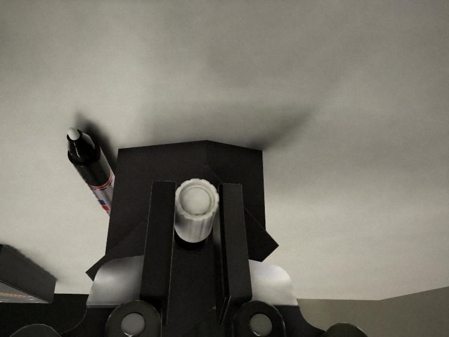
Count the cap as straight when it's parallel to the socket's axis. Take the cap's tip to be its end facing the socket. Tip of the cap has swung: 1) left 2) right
1

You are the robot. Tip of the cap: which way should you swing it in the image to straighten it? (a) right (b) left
a

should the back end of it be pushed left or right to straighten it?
left

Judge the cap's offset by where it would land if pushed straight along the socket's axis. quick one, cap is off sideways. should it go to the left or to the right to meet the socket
to the left

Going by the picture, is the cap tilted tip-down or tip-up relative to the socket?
tip-down

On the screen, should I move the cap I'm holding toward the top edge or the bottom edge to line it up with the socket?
bottom

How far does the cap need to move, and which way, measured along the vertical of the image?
4.6 mm toward the bottom
